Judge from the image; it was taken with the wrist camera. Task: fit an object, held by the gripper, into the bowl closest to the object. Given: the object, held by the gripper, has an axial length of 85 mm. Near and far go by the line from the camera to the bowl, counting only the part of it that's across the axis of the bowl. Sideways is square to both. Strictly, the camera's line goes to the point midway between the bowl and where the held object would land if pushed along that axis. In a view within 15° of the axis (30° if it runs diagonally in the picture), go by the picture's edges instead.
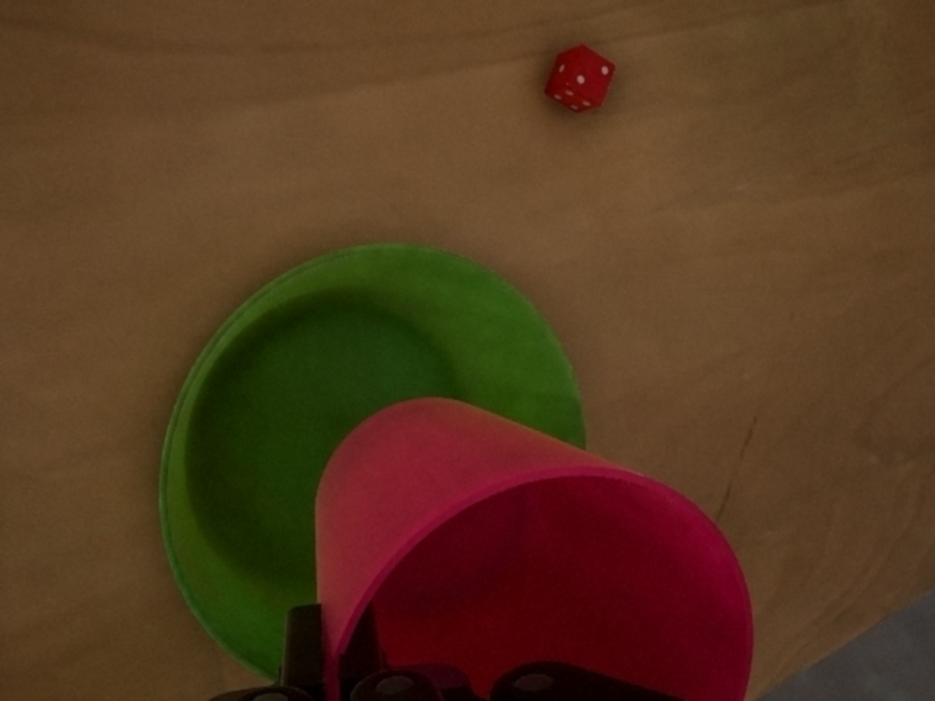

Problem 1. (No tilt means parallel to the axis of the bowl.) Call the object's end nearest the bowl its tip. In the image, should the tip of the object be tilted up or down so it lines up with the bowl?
down

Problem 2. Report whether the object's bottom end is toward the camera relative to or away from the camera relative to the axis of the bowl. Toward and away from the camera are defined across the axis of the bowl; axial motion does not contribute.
Away
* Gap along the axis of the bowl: 8.6 mm
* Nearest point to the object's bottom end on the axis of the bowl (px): (410, 479)

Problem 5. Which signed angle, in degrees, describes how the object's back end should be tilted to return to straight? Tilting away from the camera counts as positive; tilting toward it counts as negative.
+4°
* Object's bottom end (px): (425, 503)
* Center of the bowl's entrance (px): (397, 473)
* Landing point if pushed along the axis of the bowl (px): (411, 496)
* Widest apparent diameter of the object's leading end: 223 px
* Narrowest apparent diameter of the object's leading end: 199 px
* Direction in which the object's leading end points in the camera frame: [-0.30, -0.19, 0.93]
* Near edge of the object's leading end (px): (332, 452)
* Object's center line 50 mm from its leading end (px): (488, 590)
